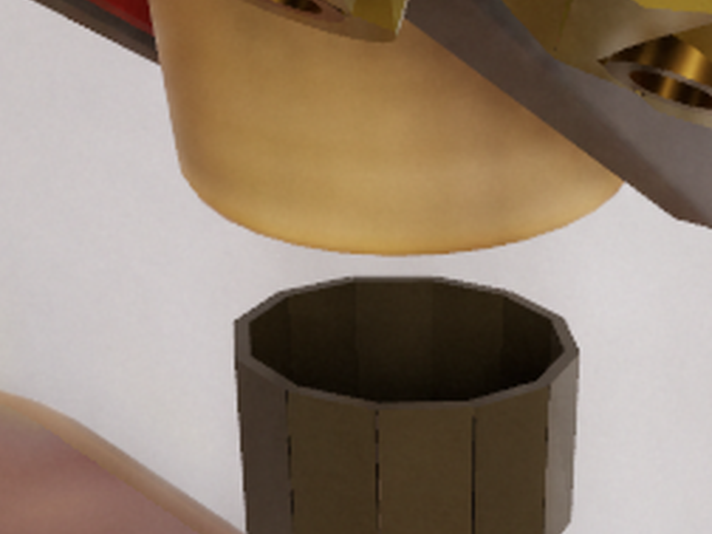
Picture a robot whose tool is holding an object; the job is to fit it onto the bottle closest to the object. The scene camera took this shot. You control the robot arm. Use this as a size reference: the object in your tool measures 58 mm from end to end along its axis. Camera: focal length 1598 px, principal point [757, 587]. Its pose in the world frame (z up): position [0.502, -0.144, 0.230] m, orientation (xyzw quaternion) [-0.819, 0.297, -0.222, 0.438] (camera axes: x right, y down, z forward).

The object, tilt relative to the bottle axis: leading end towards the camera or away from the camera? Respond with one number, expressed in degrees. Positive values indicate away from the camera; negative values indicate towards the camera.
7
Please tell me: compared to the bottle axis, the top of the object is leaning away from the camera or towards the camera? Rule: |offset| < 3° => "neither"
Towards
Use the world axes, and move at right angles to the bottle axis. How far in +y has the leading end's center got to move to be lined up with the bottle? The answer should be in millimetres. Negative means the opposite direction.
6
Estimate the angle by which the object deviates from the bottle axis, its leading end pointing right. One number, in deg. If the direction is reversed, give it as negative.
4
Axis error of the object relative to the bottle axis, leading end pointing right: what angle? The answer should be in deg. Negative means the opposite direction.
4
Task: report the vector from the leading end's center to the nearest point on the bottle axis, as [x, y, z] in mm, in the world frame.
[2.9, 5.8, 0.0]
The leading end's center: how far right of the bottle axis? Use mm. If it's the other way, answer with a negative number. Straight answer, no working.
1
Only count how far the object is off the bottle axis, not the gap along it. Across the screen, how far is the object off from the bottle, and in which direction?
1 mm to the right
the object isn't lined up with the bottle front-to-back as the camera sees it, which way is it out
forward, toward the camera
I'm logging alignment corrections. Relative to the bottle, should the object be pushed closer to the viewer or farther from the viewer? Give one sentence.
It should be pushed farther from the viewer.
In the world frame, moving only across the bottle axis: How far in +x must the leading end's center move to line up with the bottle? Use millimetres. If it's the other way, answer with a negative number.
3
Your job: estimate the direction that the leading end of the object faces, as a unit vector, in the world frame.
[0.13, 0.07, -0.99]
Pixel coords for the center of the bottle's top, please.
[407, 336]
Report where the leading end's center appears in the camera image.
[414, 157]
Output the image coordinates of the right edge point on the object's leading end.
[637, 153]
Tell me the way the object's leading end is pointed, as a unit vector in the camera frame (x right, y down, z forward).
[-0.06, 0.77, 0.63]
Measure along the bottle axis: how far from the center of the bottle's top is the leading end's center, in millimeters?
19 mm
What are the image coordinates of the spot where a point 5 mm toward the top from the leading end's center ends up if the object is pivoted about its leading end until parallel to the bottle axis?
[413, 97]
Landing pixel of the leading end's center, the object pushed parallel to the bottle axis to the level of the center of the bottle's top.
[415, 365]
